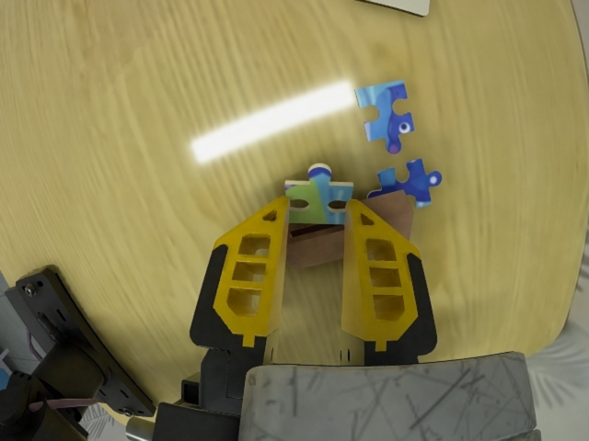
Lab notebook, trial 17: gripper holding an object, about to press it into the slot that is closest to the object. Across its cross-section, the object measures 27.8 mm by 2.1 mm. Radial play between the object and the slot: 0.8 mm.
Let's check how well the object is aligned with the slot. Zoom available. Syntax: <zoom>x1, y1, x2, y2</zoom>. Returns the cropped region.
<zoom>250, 150, 360, 260</zoom>
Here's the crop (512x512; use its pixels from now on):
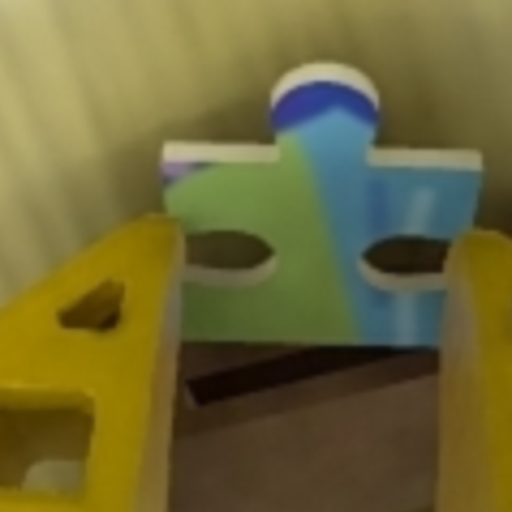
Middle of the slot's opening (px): (318, 361)
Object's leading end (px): (313, 335)
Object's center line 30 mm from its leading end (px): (323, 149)
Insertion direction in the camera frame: [0.25, 0.54, 0.81]
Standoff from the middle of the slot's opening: 4.8 mm
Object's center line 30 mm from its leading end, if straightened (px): (248, 152)
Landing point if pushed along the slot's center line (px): (322, 359)
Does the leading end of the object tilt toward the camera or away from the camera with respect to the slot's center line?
Away
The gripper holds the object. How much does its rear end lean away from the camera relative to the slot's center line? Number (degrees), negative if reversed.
-4
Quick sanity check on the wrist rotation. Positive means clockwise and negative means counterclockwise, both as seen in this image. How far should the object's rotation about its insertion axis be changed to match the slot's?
-11°
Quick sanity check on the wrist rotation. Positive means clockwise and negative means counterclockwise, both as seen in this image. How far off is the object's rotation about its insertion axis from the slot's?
11°
